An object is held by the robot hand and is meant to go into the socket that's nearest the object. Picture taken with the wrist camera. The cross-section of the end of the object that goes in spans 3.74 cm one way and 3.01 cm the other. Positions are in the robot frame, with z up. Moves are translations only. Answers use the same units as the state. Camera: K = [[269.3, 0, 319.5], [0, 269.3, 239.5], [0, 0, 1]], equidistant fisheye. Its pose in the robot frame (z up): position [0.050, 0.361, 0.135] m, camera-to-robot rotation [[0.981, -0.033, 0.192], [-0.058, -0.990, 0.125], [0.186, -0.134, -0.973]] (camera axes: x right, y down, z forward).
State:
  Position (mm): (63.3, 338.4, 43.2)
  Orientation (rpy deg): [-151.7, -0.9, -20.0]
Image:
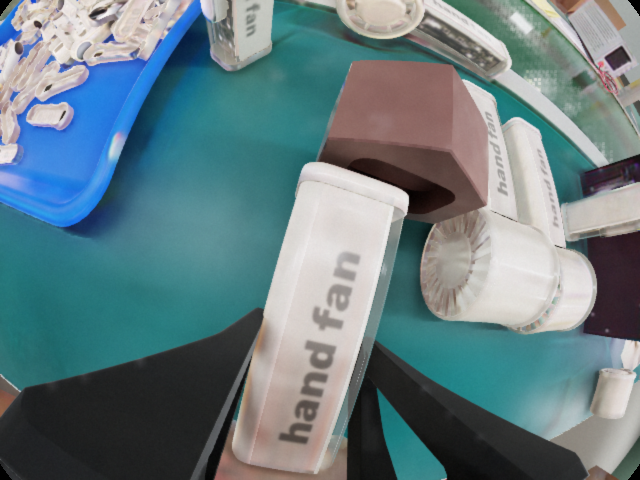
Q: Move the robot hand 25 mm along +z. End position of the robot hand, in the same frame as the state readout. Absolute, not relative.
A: (63.3, 338.4, 68.2)
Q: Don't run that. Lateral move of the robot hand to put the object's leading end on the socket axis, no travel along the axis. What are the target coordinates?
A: (76.3, 333.9, 49.6)
